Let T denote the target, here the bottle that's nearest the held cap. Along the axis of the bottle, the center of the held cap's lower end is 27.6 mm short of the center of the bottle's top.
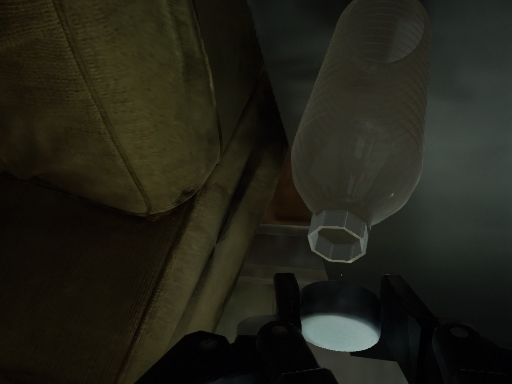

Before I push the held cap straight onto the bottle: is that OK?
Not yet. Tilt the held cap's rear end 4° to the left and 3° toward the viewer, pivoting on its leading end. Move the held cap 5.2 mm to the left and 2.5 mm away from the viewer. Then slide it straight on.
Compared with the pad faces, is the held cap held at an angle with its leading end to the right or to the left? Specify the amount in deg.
12° right
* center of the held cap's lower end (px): x=339, y=301
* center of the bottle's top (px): x=336, y=245
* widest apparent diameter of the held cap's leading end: 84 px
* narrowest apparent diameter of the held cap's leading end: 40 px
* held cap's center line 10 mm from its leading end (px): x=336, y=326
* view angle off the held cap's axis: 61°
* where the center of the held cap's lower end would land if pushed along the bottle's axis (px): x=349, y=243
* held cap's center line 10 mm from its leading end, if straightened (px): x=334, y=325
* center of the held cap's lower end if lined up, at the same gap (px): x=324, y=301
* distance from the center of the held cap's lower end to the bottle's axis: 5.7 mm
